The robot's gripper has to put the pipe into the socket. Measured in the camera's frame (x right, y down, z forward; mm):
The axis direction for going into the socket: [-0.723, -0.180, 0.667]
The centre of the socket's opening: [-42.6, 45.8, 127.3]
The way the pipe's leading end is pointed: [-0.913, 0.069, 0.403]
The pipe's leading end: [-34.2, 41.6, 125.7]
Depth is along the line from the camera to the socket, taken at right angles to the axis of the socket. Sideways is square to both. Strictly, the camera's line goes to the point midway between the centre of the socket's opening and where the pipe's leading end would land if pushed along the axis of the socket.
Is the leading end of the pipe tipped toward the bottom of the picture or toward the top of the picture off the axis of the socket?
Down

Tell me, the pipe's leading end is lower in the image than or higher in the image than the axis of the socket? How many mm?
Higher, 7.0 mm

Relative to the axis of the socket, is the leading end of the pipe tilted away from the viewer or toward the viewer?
Toward
